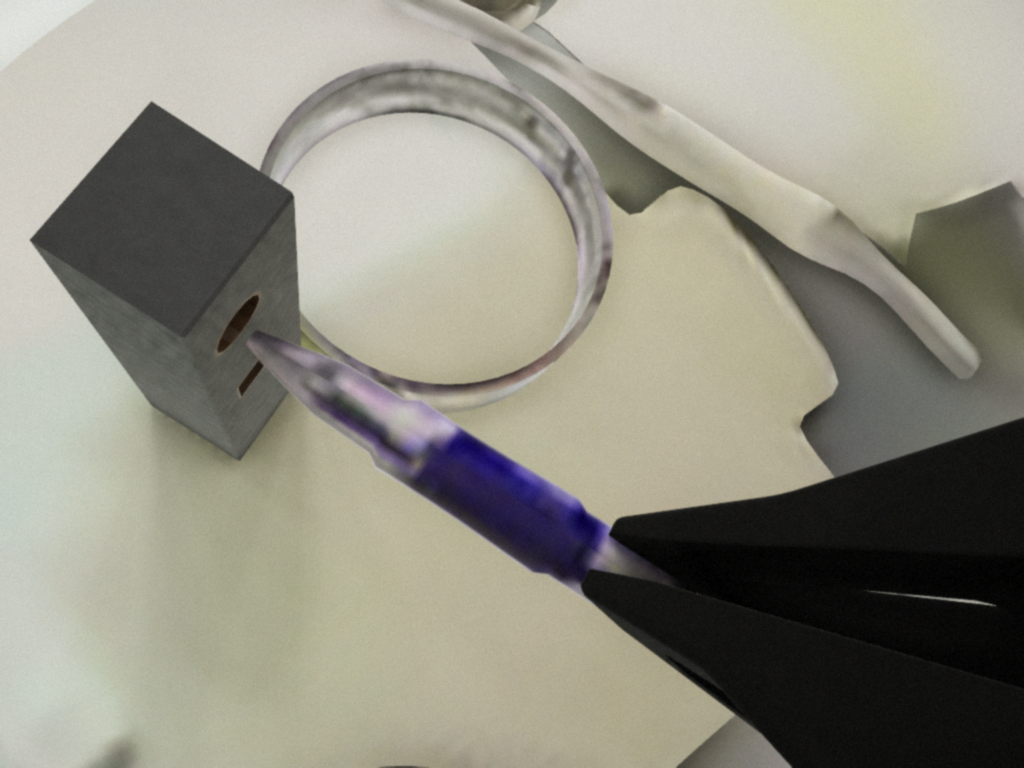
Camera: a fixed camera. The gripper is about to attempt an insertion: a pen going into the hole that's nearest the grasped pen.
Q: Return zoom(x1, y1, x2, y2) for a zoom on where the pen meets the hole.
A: zoom(150, 190, 450, 490)
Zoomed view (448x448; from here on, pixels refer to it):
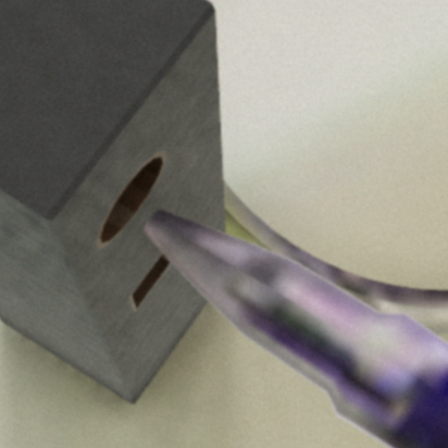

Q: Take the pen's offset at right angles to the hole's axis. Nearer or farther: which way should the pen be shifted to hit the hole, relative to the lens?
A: Nearer

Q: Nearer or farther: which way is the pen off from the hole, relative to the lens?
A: Farther

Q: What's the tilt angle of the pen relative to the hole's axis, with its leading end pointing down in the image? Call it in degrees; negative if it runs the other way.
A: 0

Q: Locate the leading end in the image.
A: [151, 220]

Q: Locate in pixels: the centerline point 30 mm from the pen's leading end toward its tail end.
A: [402, 382]

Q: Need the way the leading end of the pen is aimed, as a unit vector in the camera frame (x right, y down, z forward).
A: [-0.84, -0.54, -0.04]

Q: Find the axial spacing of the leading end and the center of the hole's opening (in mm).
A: 2.0 mm

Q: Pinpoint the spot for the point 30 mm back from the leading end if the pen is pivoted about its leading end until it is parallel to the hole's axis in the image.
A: [403, 381]

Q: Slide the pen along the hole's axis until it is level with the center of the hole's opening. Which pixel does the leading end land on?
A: [134, 209]
